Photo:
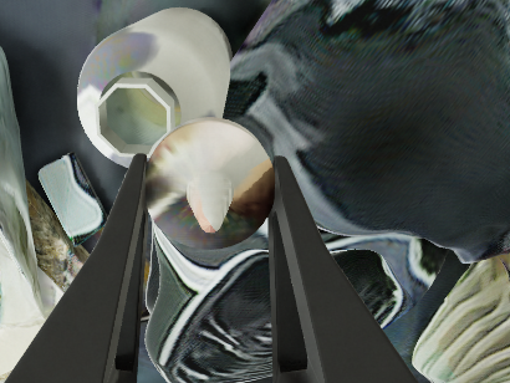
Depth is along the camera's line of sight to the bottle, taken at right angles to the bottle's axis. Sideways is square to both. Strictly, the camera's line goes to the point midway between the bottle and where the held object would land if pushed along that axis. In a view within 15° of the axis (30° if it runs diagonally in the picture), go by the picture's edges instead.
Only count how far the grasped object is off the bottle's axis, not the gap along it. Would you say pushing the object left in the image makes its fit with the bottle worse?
No
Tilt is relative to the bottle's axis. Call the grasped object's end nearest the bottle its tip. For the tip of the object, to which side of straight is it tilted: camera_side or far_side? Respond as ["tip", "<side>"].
["tip", "far_side"]
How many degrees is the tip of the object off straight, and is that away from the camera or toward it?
12°, away from the camera
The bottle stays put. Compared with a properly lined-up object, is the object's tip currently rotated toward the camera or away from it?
The tip is rotated 12° away from the camera.
